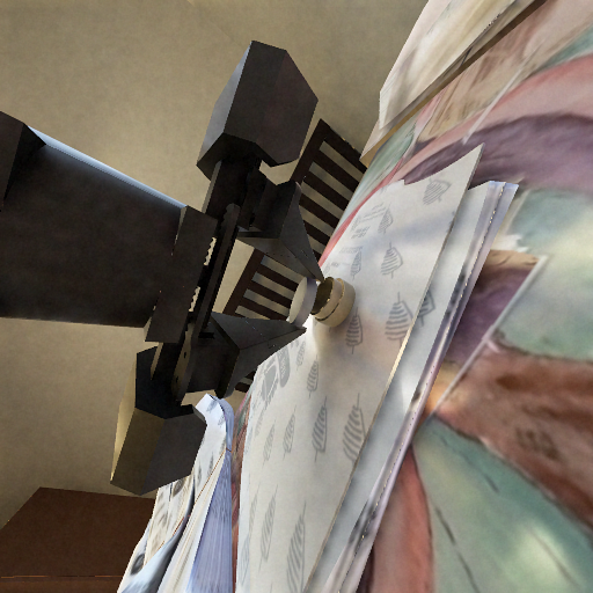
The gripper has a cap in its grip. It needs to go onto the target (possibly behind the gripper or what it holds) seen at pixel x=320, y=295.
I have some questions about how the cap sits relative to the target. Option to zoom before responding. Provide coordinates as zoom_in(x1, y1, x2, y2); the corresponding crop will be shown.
zoom_in(250, 270, 370, 390)
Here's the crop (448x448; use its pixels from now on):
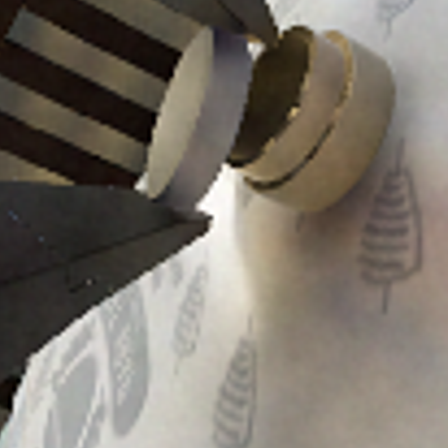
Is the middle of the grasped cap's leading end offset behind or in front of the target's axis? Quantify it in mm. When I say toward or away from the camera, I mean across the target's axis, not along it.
Unclear from this view: somewhere between 4.0 mm in front and 6.0 mm behind. A closer look or another angle would help.
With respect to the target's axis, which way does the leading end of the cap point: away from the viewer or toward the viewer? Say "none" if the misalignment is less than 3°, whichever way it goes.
toward
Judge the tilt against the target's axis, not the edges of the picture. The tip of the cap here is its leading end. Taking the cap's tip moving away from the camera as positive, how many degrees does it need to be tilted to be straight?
5.8°
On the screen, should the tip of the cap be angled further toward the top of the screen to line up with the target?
No
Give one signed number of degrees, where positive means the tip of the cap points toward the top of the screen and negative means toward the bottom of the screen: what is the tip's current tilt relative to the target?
8.3
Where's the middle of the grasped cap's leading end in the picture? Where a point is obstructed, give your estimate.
(213,123)
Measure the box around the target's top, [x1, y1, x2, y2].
[220, 24, 316, 169]
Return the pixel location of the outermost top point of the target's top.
(302,24)
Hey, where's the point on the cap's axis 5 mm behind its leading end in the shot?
(191,116)
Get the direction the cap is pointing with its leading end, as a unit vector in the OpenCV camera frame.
[0.93, 0.32, 0.18]
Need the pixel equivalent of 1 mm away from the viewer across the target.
1.9
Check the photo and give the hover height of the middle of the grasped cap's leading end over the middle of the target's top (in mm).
5.8
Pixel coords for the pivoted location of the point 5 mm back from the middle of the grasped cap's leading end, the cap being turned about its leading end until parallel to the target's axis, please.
(193,113)
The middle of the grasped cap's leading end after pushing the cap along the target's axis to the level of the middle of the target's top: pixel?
(235,134)
